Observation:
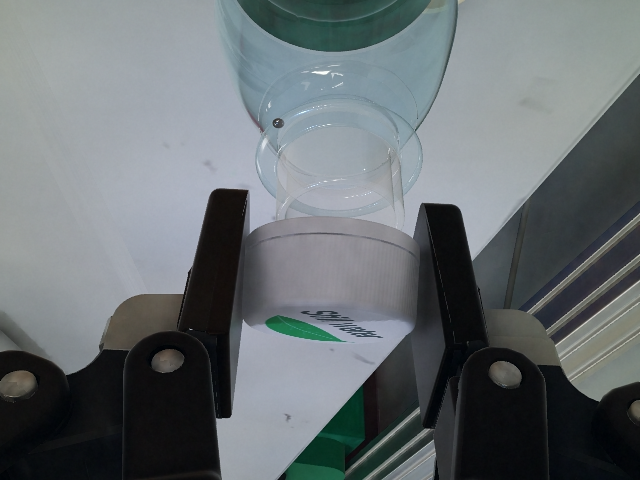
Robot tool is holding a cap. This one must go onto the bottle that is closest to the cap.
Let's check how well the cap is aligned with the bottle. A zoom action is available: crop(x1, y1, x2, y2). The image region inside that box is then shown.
crop(220, 100, 470, 350)
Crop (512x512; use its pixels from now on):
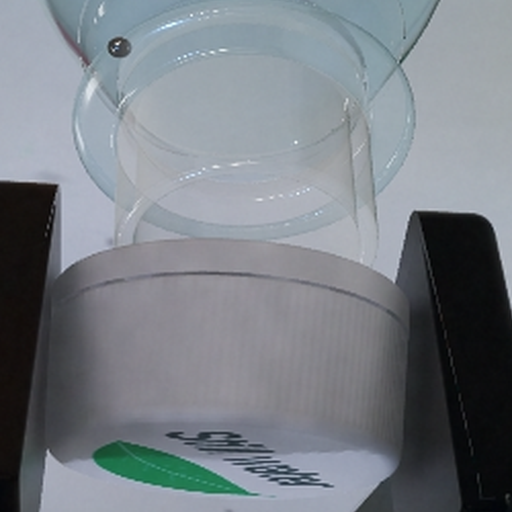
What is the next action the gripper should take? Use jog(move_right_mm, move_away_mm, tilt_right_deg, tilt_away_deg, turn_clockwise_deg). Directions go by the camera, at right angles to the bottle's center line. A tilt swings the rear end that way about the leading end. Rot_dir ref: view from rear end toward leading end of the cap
jog(1.6, 1.0, 4, -18, 0)
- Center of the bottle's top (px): x=246, y=253
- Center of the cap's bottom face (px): x=230, y=302
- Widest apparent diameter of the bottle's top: 266 px
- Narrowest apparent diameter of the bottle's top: 166 px
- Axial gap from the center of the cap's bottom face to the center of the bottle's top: 6.5 mm
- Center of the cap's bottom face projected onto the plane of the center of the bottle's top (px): x=229, y=247
